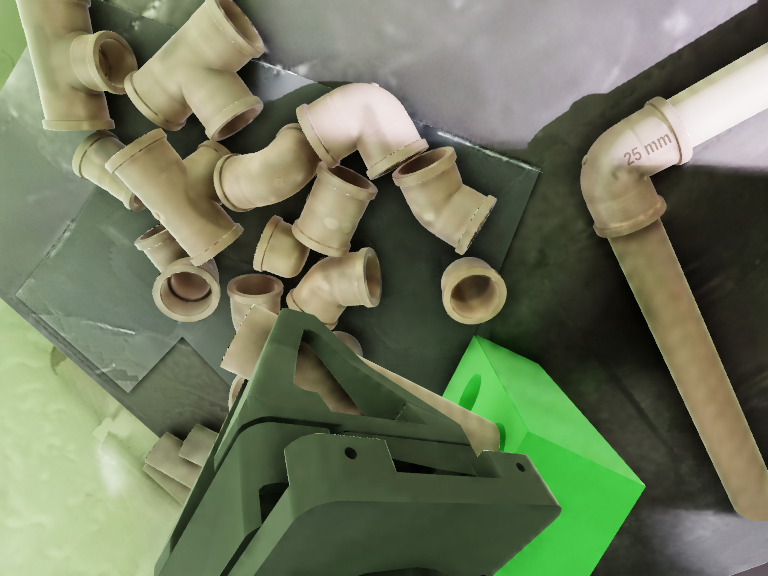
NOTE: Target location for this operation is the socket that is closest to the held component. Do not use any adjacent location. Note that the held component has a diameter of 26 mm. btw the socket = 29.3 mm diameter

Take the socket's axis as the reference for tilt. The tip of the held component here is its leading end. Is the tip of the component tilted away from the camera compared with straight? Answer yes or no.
yes
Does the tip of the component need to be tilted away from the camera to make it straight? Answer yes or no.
no
